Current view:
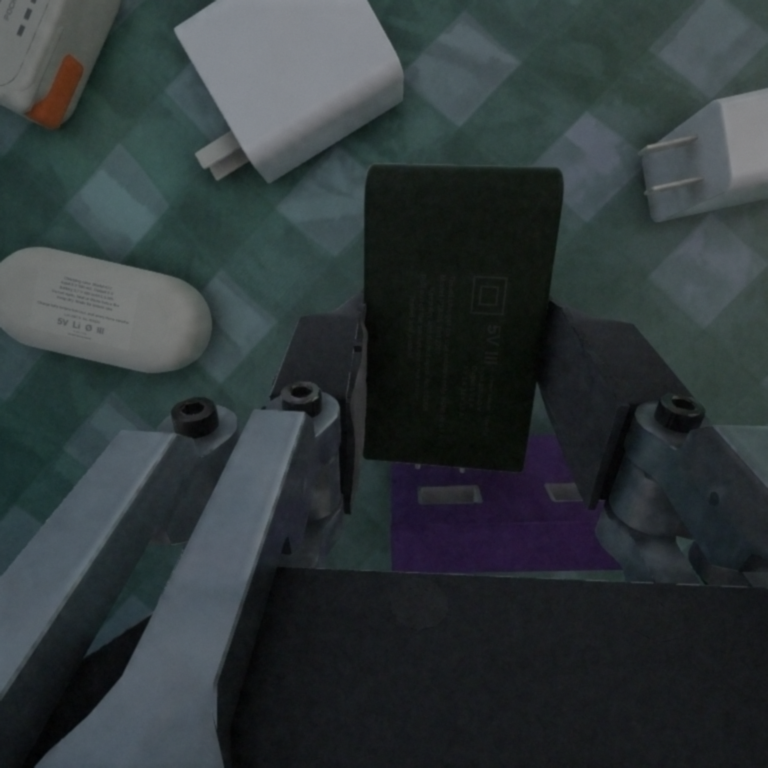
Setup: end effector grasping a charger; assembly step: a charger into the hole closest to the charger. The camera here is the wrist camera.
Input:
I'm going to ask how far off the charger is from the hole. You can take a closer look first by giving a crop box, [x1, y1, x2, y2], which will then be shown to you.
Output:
[290, 290, 580, 580]
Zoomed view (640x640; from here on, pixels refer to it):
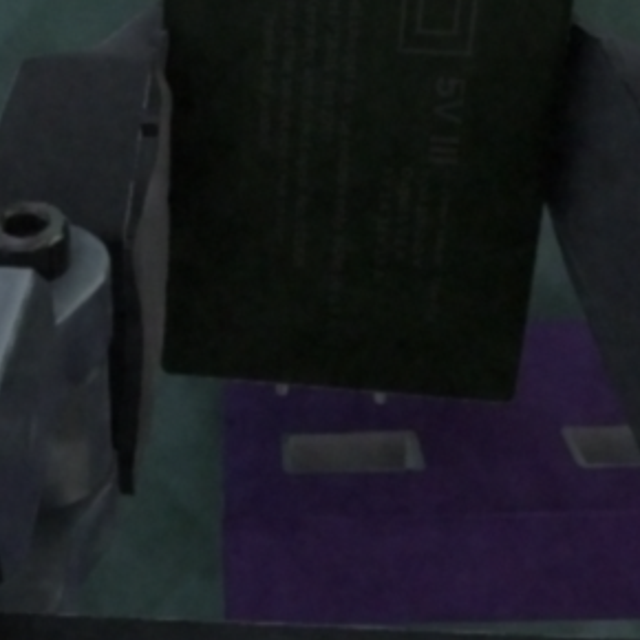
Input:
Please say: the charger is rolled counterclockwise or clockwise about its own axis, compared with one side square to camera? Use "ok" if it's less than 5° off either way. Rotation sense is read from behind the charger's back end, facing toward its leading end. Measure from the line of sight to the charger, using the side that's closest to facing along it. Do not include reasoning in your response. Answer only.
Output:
ok
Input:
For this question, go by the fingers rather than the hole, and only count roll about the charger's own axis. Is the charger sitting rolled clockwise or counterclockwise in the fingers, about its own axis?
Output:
clockwise
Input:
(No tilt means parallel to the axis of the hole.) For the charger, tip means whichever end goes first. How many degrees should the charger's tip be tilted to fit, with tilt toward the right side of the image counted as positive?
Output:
3°
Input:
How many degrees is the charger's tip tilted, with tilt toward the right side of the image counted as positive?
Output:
-3°
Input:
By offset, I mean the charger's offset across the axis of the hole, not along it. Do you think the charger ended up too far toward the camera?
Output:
No
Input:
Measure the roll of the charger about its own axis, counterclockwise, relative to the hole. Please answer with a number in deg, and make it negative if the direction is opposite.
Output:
-7
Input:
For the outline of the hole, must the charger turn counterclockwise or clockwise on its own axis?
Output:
counterclockwise
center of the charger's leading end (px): (330,388)
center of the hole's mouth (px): (351,451)
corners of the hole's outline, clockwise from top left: (288,435), (407,432), (416,468), (292,470)
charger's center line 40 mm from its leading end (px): (352,95)
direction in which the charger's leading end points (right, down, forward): [-0.02, 0.93, 0.38]
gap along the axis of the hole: 7.8 mm
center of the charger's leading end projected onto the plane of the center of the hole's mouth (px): (330,439)
